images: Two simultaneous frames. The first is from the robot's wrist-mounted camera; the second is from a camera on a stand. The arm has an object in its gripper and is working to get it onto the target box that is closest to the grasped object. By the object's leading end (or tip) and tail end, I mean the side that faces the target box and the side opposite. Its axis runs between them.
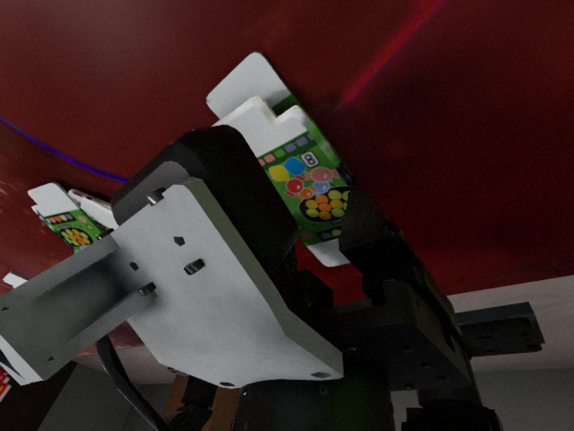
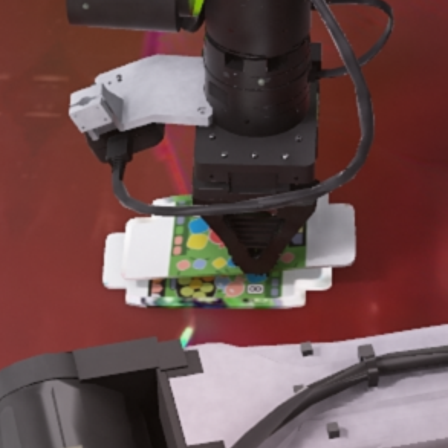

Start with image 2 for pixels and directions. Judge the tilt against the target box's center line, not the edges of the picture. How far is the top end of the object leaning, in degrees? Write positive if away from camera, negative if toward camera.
-5°

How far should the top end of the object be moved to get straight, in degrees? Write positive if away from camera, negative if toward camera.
+5°

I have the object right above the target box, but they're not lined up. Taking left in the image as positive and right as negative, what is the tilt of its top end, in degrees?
6°

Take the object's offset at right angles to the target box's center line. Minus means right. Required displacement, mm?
13.3 mm

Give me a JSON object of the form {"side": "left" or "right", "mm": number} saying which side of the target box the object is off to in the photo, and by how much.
{"side": "right", "mm": 13.3}

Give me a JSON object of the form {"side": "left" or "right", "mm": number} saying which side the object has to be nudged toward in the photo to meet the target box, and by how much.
{"side": "left", "mm": 13.3}

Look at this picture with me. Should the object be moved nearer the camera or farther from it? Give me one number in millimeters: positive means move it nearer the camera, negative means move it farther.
+6.6 mm

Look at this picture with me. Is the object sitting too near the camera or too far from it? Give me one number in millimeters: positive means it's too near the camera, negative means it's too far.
-6.6 mm

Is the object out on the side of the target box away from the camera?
Yes
